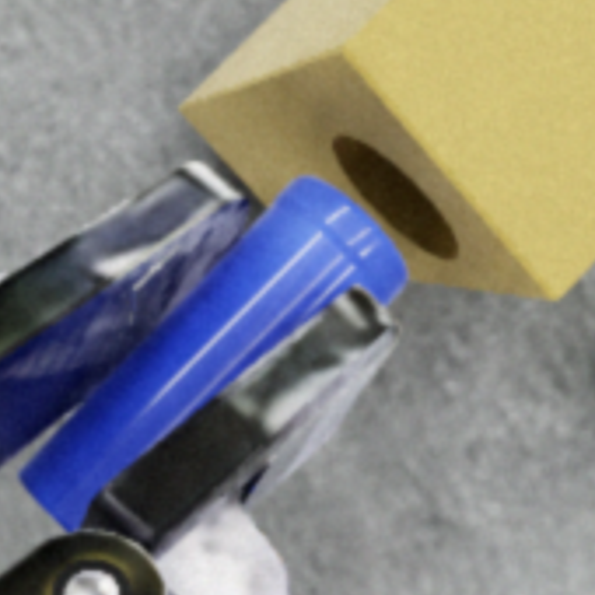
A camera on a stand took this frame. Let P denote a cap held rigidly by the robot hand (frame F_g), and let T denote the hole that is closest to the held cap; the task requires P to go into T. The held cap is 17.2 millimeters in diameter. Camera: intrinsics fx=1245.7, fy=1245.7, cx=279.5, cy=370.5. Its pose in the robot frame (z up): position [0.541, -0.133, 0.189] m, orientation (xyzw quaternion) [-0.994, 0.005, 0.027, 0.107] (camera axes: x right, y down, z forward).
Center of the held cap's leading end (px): [354, 227]
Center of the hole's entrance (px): [394, 198]
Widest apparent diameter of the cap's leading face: 155 px
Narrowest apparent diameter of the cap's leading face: 40 px
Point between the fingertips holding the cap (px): [268, 306]
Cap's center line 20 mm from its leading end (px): [231, 355]
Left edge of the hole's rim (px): [333, 138]
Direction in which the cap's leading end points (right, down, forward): [0.68, -0.72, 0.13]
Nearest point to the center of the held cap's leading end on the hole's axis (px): [358, 235]
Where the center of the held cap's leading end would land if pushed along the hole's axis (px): [391, 189]

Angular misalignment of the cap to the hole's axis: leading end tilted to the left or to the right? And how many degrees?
0 degrees

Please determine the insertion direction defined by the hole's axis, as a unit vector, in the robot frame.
[0.70, 0.72, 0.00]

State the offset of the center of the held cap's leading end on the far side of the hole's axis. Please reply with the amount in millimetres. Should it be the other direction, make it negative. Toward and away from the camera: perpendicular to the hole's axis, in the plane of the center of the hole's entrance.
-2

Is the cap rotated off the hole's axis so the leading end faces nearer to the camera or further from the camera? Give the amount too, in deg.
1 degree further

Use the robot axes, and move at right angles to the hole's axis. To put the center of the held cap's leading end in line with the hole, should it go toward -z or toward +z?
-z

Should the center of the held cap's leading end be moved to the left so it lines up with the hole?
No

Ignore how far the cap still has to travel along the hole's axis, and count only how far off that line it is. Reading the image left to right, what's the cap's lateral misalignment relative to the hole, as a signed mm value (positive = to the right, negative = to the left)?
-1 mm

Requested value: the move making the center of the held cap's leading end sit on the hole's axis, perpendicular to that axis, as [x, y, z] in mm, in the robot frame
[0.4, -0.4, -1.8]
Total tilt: 1 degree
